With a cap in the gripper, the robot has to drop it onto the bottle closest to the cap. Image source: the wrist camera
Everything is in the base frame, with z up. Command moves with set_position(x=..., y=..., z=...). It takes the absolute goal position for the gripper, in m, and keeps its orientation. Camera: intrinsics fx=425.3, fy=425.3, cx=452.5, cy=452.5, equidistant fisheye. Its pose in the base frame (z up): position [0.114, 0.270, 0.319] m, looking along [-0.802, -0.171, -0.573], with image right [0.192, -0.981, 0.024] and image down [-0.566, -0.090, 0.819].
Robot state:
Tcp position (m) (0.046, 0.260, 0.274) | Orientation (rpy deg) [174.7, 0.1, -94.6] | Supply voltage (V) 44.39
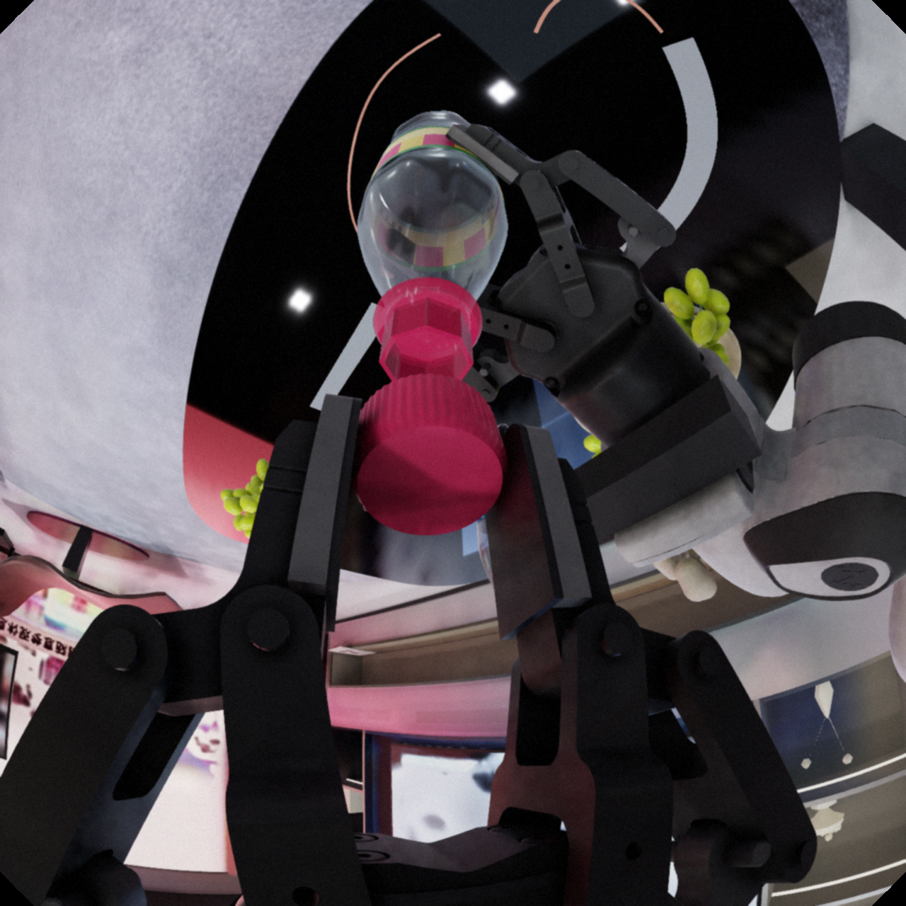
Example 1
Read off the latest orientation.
[174.7, 0.1, -94.6]
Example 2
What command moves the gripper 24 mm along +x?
set_position(x=0.070, y=0.260, z=0.274)
